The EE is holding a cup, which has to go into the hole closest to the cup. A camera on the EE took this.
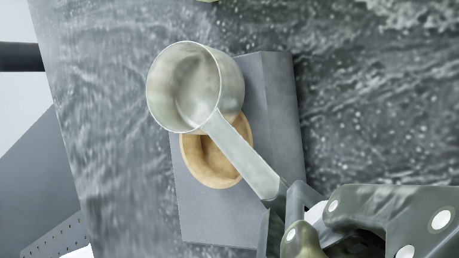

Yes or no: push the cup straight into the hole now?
No. Tilt the cup's back end 8° toward the bottom of the picture and 8° away from the viewer, pivoting on its leading end. Move the cup 25.1 mm toward the bottom of the picture and 8.9 mm away from the viewer. Then push it straight in.
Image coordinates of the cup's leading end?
[210, 92]
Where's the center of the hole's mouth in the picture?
[213, 141]
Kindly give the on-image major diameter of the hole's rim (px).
87
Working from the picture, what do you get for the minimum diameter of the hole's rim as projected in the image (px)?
66
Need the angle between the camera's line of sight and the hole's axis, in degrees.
40
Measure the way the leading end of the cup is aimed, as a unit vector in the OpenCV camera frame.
[0.51, 0.04, 0.86]
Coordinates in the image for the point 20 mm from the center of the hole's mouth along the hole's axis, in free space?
[187, 146]
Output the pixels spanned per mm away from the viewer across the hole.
1.5
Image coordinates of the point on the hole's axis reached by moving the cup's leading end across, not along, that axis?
[203, 143]
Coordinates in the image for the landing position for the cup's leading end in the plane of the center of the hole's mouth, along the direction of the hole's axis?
[220, 92]
